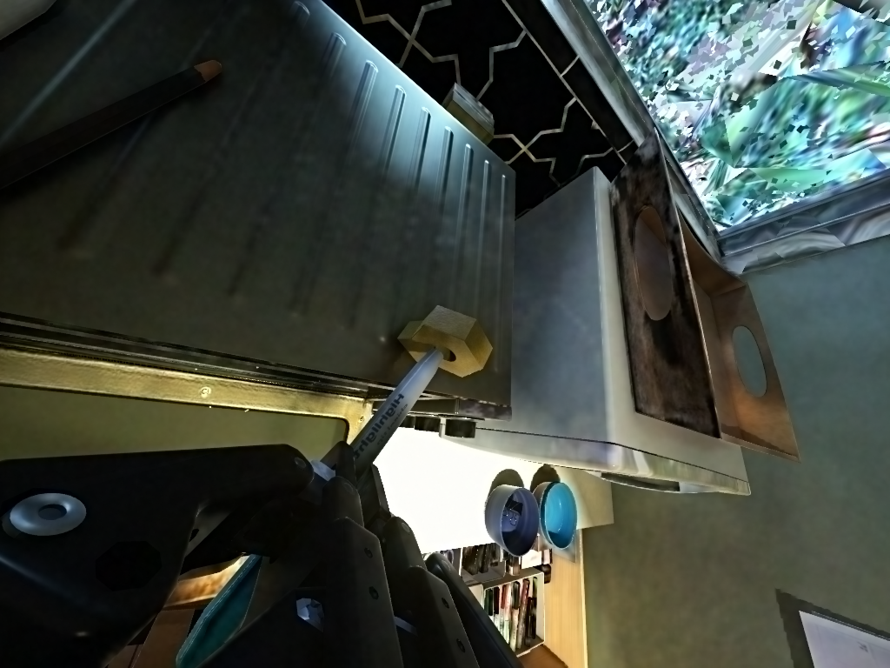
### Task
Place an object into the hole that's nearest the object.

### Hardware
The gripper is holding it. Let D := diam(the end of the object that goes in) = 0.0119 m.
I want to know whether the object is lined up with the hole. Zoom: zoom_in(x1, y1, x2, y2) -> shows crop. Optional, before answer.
zoom_in(360, 300, 480, 420)
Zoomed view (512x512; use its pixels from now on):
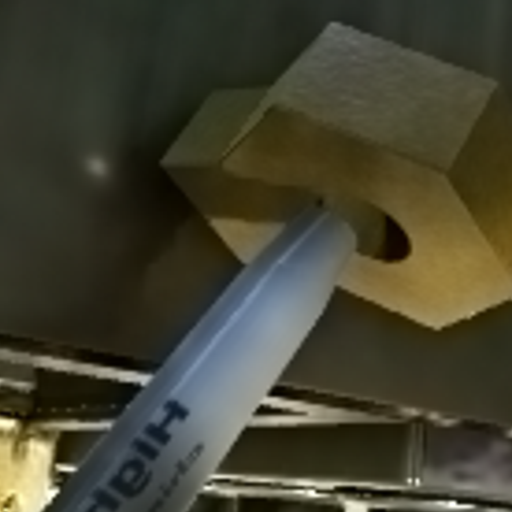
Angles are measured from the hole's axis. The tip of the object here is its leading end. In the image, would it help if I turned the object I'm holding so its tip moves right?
No
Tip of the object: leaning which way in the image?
Right
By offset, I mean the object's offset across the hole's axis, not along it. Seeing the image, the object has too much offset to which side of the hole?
The left
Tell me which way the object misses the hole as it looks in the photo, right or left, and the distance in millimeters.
Left, 4.0 millimeters
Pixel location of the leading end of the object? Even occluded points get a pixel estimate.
(331, 227)
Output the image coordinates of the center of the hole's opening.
(362, 228)
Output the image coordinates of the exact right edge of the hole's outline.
(408, 256)
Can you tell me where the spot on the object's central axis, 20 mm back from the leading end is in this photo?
(252, 331)
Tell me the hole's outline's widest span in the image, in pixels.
107
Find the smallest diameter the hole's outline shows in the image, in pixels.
50
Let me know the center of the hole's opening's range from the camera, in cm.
16.8 cm
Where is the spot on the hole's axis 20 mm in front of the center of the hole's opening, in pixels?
(297, 337)
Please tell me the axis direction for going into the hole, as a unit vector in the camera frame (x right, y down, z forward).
[0.45, -0.73, 0.52]
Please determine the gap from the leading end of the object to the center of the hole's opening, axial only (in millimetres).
4.0
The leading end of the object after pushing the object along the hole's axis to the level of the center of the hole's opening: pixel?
(344, 206)
